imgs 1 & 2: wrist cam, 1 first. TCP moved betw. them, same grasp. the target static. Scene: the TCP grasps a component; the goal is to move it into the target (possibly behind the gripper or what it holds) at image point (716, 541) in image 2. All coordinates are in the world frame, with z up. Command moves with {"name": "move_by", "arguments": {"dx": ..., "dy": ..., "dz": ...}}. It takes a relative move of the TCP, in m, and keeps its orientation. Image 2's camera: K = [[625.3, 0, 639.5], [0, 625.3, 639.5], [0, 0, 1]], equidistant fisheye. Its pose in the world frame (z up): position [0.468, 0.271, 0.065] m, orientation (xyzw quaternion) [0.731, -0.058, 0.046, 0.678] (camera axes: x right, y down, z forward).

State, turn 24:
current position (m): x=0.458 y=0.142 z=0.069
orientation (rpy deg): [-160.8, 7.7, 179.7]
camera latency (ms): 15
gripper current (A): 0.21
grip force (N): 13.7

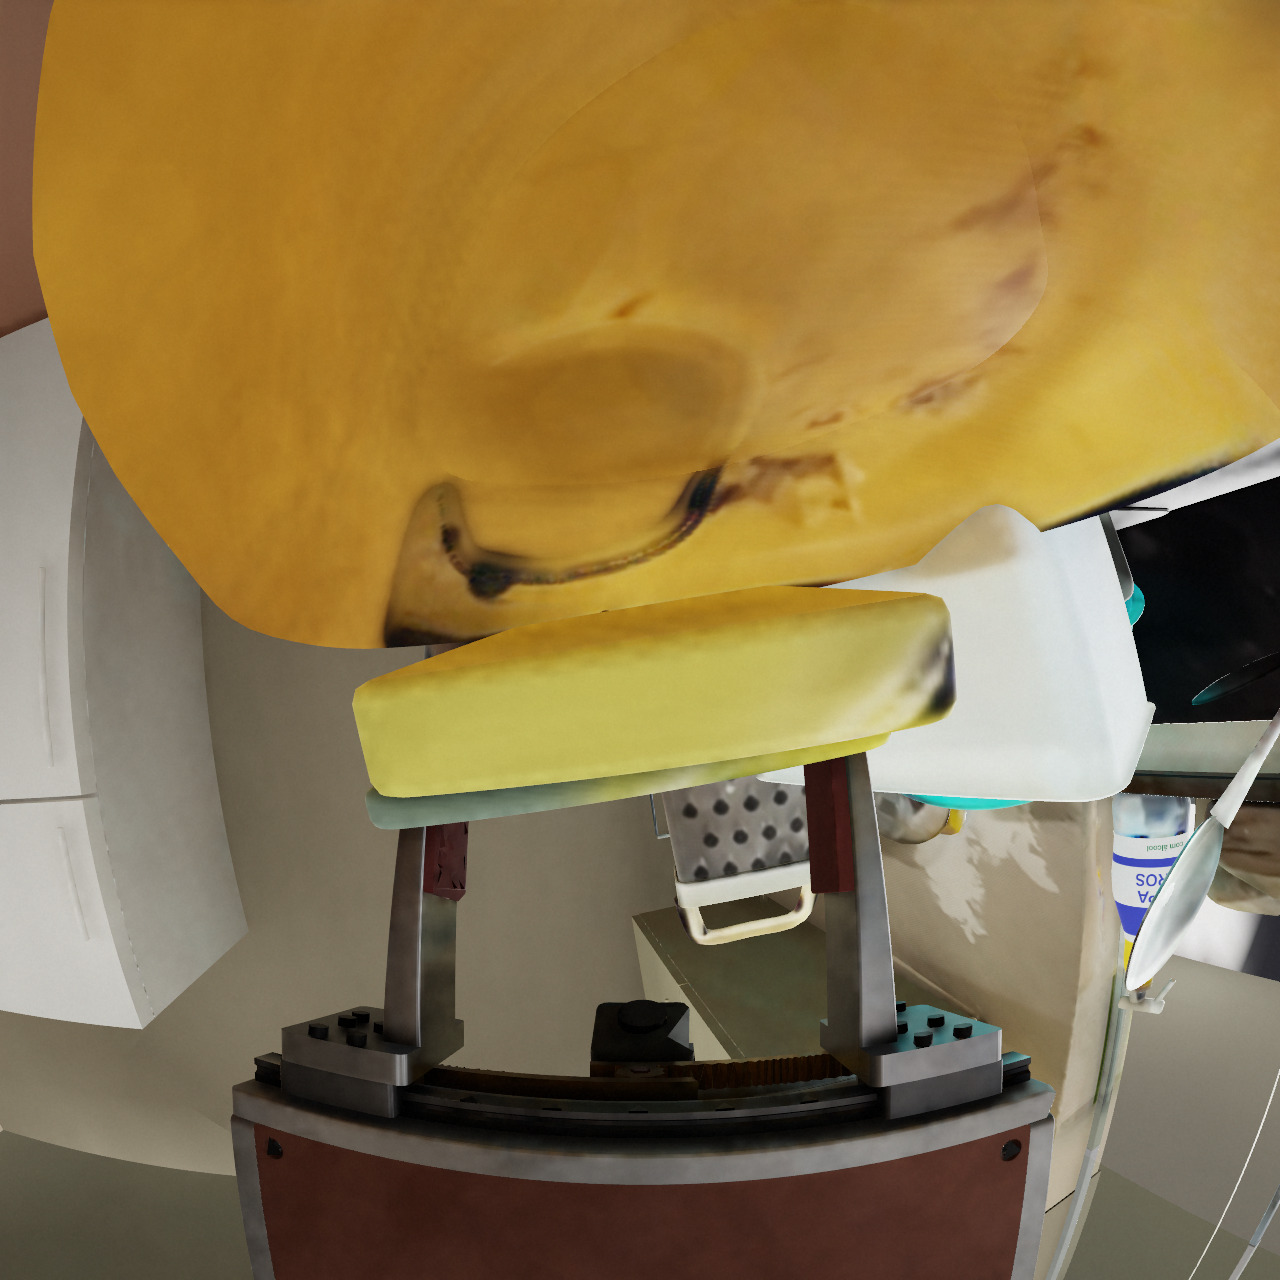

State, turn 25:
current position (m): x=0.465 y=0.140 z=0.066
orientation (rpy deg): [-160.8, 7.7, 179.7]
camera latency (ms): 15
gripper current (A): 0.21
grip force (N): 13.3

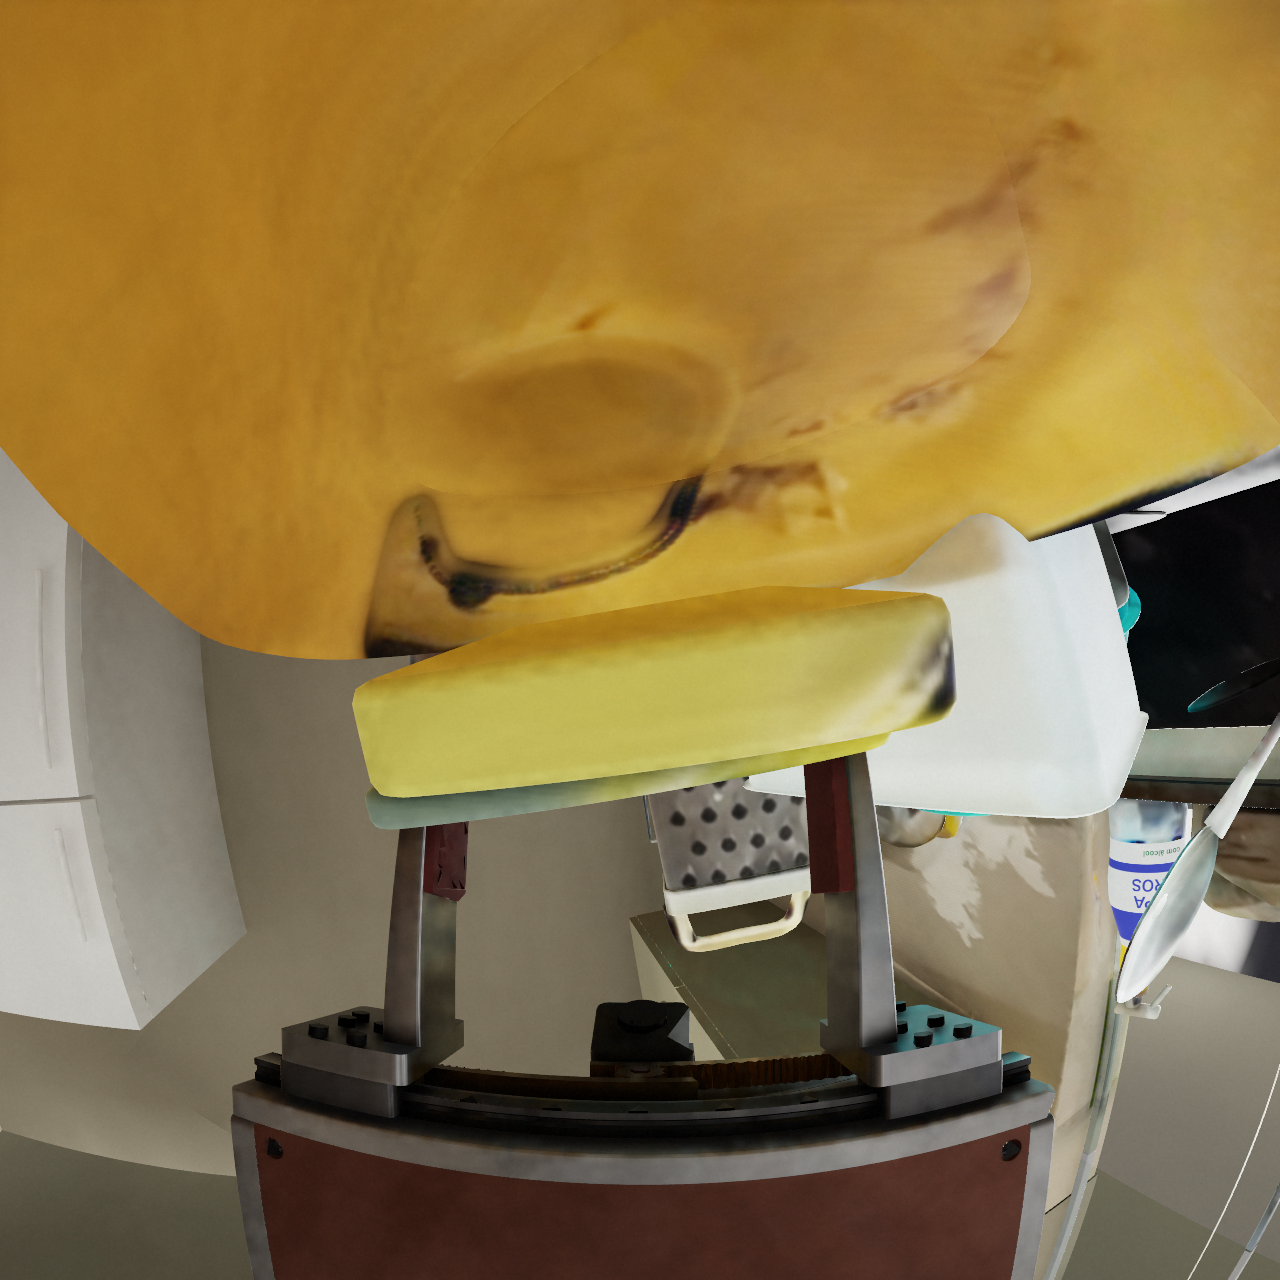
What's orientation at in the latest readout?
[-160.8, 7.7, 179.7]

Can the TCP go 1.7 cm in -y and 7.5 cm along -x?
{"name": "move_by", "arguments": {"dx": -0.075, "dy": -0.017, "dz": 0.000}}
